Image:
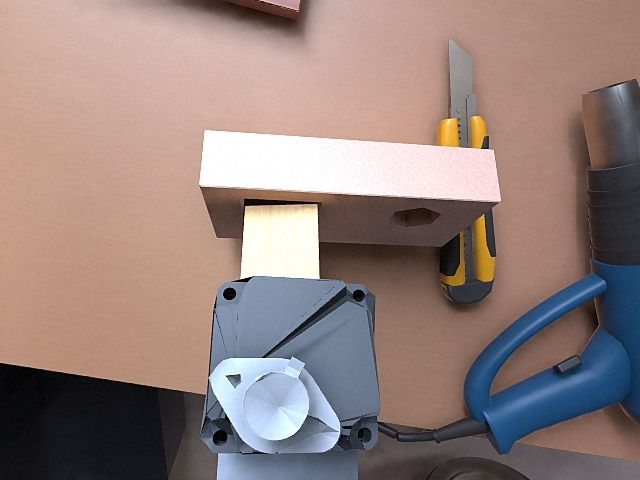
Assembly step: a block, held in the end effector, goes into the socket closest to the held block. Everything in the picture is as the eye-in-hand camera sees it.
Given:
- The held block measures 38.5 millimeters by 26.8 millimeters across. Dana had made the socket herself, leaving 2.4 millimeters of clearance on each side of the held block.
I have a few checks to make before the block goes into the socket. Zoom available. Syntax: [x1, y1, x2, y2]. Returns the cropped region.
[190, 160, 350, 320]
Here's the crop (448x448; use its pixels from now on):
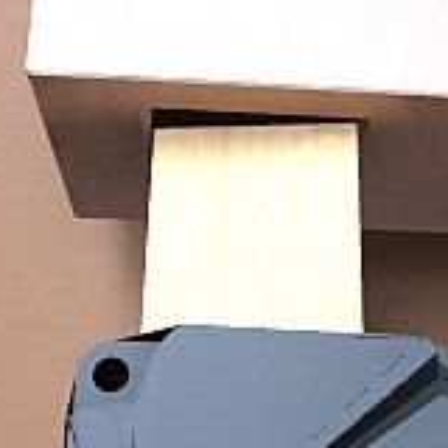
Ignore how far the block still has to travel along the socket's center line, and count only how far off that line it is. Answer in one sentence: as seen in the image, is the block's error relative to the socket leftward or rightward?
Its error is rightward.
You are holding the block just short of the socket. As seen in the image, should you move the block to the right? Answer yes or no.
No
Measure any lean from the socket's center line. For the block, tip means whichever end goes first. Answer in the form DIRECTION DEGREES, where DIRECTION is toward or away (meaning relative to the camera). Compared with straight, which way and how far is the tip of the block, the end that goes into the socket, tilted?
away 9
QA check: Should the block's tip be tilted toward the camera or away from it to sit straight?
The tip should be tilted 9° toward the camera.
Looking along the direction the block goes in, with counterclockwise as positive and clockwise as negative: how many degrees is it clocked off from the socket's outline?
7°
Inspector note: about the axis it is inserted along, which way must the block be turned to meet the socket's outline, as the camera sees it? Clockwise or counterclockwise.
clockwise
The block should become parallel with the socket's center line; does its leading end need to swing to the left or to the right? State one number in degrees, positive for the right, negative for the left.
+1
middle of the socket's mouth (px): (253, 144)
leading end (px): (261, 160)
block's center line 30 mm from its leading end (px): (259, 298)
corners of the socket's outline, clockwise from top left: (139, 106), (370, 118), (351, 176), (147, 167)
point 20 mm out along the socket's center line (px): (250, 239)
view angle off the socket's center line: 68°
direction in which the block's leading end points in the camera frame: [-0.03, -0.89, 0.46]
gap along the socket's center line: 3.4 mm
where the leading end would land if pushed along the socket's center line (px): (262, 144)
